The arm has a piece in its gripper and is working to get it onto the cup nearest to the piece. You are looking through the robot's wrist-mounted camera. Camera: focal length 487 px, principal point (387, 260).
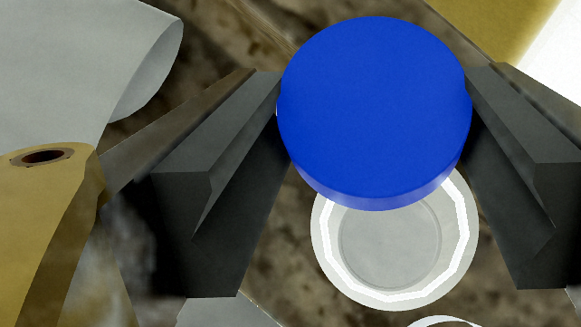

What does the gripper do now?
Tilt the piece's rear end 9° down in the image, pivoting on its bottom. Move the piece 5.2 mm right and 25.5 mm down in the image. Then push it straight on.
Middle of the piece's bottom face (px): (375, 123)
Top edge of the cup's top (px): (394, 152)
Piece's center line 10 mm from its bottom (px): (374, 103)
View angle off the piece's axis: 26°
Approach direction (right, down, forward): [-0.02, 0.02, 1.00]
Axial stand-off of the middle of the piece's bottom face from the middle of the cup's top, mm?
Can't tell exactly from nearly end-on: about 0 to 10 mm. A look from the side would settle it.
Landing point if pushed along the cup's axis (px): (375, 130)
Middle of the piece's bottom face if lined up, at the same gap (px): (395, 224)
